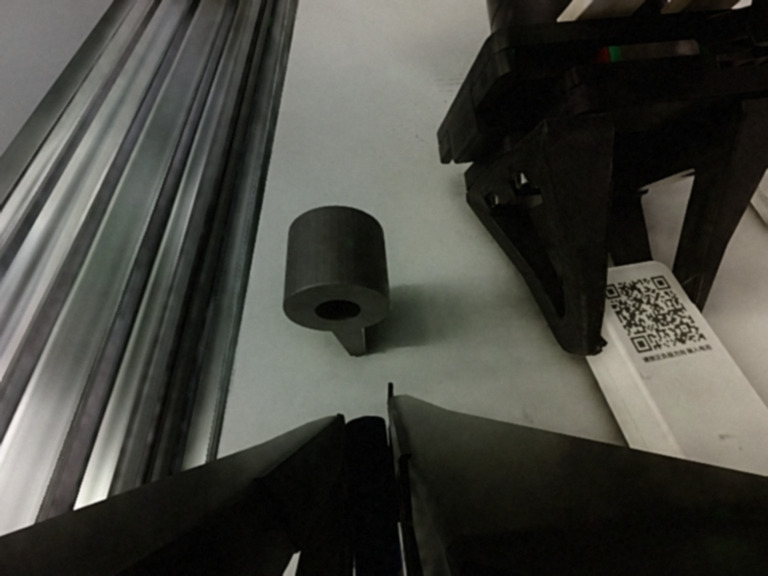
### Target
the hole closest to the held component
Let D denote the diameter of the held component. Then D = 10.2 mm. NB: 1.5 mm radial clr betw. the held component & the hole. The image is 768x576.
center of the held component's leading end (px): (364, 417)
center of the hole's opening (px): (338, 310)
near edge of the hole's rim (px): (337, 300)
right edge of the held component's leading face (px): (384, 415)
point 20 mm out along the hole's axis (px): (339, 379)
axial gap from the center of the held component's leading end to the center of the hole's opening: 29 mm
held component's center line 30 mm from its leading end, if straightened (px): (372, 562)
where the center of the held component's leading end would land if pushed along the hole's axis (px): (359, 316)
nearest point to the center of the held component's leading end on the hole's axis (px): (339, 416)
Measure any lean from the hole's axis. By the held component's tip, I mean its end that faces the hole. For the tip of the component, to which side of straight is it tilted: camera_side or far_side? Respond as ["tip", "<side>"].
["tip", "far_side"]
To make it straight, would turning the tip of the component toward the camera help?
Yes
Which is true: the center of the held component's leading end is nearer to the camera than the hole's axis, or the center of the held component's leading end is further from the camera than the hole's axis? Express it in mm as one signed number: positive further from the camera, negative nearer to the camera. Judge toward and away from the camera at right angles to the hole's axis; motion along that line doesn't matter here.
4
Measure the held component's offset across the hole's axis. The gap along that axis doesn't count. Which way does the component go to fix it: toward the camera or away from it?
Toward the camera, 4 mm.
